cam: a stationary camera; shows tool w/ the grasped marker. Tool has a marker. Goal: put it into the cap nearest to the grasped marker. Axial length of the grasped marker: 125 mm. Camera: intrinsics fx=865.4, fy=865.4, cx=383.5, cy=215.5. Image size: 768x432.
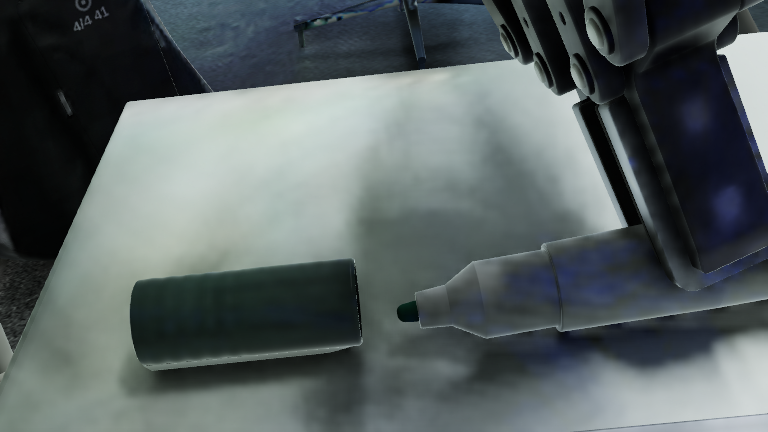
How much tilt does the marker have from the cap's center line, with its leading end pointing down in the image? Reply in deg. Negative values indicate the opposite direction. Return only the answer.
4.0
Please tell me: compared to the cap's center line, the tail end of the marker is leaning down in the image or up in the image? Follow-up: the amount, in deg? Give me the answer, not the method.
up, 4.0°
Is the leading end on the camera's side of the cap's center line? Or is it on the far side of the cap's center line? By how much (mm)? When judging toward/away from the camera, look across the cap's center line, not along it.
Unclear from this view: probably between 15.0 mm to the camera's side and 8.0 mm to the far side. A closer look or another angle would help.
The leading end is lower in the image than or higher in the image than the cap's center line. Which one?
lower
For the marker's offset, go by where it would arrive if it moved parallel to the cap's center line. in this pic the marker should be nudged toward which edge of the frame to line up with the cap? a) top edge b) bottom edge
a
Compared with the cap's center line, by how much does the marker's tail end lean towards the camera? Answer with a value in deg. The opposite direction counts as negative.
1.2
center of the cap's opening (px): (358, 301)
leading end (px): (397, 314)
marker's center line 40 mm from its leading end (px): (601, 278)
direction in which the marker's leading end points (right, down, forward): [-0.99, 0.17, 0.01]
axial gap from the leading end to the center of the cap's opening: 7.3 mm
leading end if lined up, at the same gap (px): (395, 297)
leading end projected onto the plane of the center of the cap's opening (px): (359, 317)
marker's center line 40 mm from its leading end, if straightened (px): (602, 293)
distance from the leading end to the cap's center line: 3.4 mm
